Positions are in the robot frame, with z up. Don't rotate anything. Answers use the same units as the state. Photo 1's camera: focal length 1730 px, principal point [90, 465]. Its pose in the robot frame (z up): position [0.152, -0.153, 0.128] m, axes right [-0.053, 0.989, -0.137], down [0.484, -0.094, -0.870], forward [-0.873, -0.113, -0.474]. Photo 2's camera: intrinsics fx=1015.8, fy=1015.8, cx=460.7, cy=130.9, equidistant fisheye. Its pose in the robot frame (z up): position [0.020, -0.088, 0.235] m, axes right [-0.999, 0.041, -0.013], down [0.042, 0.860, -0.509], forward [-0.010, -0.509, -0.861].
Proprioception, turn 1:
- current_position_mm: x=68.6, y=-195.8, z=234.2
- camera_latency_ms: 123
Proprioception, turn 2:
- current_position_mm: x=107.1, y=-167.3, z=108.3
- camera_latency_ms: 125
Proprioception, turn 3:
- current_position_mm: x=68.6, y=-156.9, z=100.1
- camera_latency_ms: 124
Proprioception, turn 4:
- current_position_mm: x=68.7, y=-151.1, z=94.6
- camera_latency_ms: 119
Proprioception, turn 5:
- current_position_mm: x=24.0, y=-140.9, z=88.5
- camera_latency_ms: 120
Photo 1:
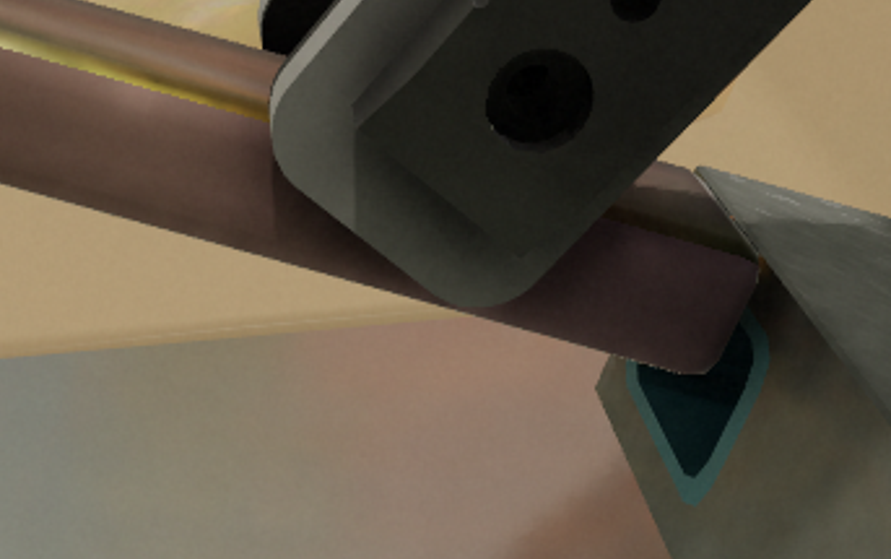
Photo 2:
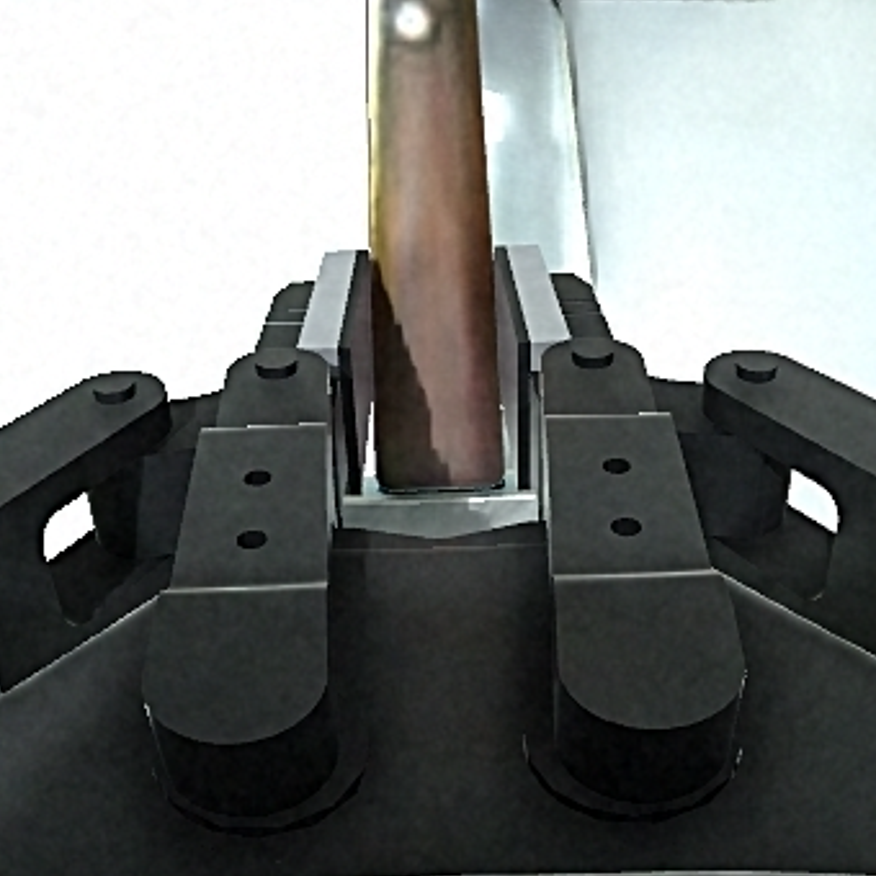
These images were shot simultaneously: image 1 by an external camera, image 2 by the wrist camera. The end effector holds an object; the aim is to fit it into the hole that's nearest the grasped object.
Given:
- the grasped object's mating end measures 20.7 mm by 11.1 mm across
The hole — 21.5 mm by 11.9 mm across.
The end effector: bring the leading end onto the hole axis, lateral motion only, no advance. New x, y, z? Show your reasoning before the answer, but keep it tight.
Now at x=24.0, y=-140.9, z=88.5
Move by x=0.1, y=-2.8, z=-6.8
x: 24.0 + 0.1 = 24.1
y: -140.9 - 2.8 = -143.7
z: 88.5 - 6.8 = 81.7
So: x=24.1, y=-143.7, z=81.7

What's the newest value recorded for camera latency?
120 ms
